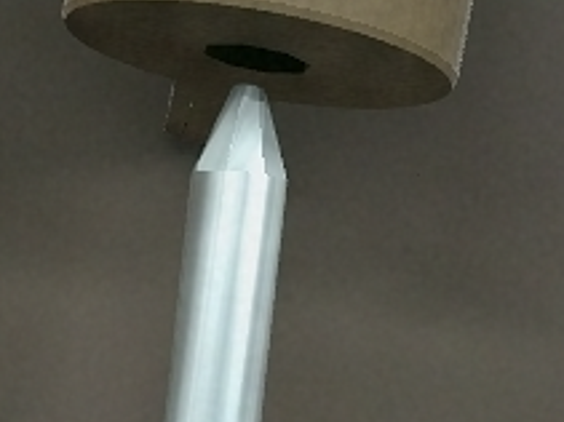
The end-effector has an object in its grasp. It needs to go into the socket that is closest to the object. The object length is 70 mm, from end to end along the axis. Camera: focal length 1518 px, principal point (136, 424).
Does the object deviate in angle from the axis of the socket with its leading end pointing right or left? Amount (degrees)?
4 degrees left
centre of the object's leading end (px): (248, 85)
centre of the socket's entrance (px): (256, 59)
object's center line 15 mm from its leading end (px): (227, 282)
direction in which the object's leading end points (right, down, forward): [0.11, -0.99, -0.04]
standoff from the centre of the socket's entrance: 0.0022 m
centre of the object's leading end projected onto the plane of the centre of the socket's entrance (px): (253, 56)
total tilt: 4 degrees
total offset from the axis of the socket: 0.0007 m
